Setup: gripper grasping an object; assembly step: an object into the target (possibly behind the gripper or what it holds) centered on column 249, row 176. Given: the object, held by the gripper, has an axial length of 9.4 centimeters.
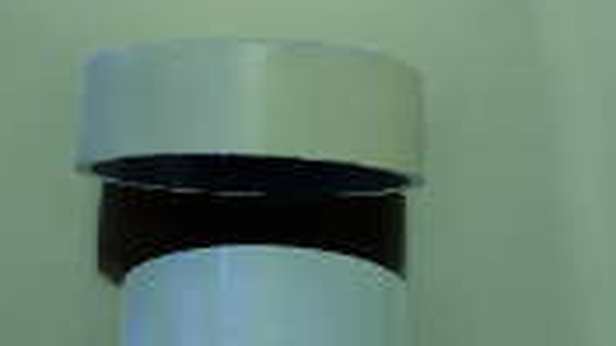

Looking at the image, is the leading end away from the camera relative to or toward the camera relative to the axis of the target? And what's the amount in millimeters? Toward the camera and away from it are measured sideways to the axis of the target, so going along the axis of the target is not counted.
Unclear from this view: somewhere between 5 mm toward and 9 mm away. I'd look again from closer, or from another side.

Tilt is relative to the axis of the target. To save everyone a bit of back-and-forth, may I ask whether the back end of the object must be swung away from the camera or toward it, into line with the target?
Away

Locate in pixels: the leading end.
[264, 289]

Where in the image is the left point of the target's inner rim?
[88, 170]

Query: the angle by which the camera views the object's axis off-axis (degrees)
74°

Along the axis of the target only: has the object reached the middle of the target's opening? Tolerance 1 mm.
no

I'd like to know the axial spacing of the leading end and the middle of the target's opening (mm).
12 mm

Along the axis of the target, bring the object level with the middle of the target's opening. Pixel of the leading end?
[268, 179]
